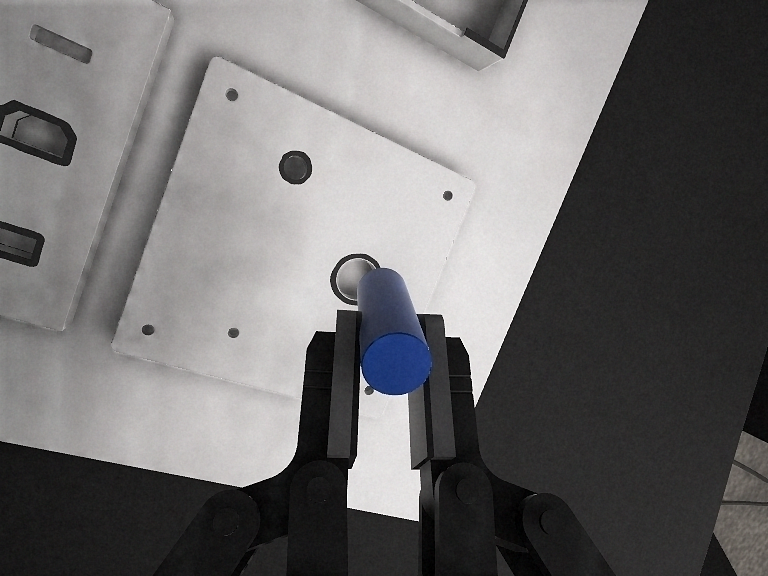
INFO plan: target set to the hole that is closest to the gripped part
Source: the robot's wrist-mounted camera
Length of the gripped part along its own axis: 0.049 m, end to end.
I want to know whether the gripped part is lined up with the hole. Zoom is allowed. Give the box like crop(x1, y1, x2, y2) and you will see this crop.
crop(300, 180, 530, 410)
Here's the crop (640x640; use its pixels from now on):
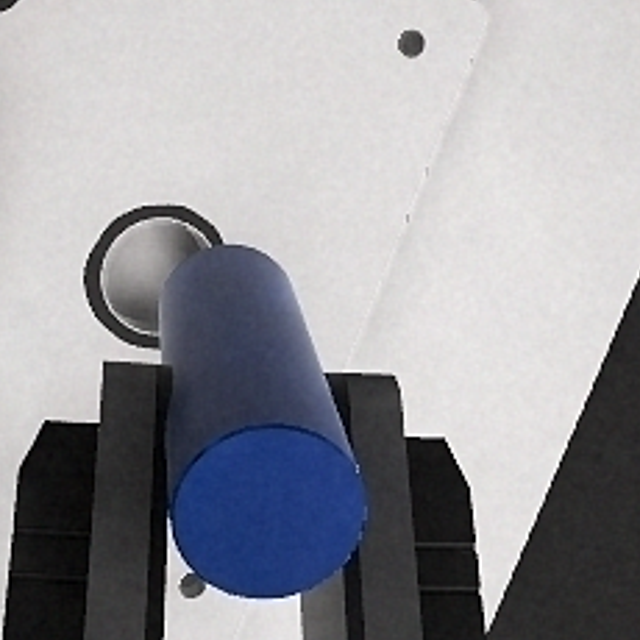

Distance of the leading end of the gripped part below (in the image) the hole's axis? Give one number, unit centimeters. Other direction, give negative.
-0.33

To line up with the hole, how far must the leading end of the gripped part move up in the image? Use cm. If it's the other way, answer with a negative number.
-0.33

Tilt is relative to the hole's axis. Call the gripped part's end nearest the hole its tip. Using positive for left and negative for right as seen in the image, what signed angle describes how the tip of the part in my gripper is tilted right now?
-11°

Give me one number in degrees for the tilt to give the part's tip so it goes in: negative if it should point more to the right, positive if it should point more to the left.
+11°

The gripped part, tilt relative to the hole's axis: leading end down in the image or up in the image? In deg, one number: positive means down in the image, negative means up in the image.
-8

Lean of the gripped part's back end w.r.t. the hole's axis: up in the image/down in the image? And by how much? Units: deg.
down, 8 degrees

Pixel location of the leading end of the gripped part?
(227, 308)

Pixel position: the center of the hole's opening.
(160, 277)

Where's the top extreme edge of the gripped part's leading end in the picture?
(228, 242)

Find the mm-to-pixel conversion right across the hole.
6.7

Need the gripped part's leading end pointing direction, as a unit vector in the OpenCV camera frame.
[-0.07, -0.33, 0.94]

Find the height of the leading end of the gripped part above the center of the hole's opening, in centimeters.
3.99 cm

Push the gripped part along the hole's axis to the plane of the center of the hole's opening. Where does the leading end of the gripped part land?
(154, 254)
